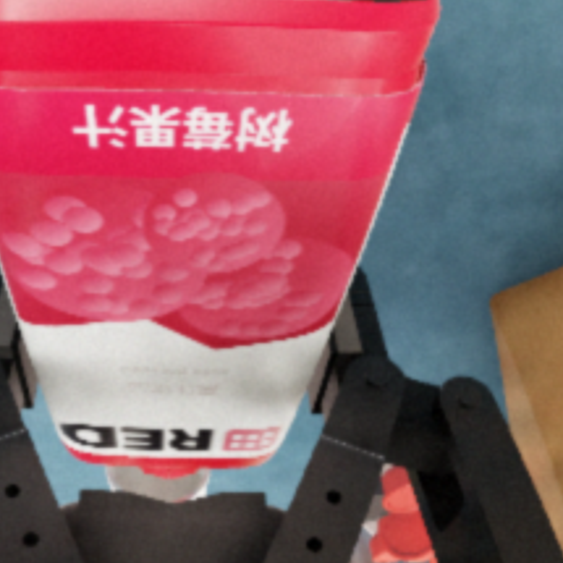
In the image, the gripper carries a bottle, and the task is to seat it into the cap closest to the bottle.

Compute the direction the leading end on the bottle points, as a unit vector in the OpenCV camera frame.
[0.01, 0.64, 0.77]
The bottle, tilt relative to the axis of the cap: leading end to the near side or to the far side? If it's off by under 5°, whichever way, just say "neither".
Far side
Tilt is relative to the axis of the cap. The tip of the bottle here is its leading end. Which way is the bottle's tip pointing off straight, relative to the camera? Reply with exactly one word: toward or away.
away
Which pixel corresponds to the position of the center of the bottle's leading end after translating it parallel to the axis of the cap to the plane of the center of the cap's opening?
(169, 461)
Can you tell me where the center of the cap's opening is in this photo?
(158, 461)
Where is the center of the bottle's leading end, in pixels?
(170, 433)
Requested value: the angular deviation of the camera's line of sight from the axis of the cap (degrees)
30
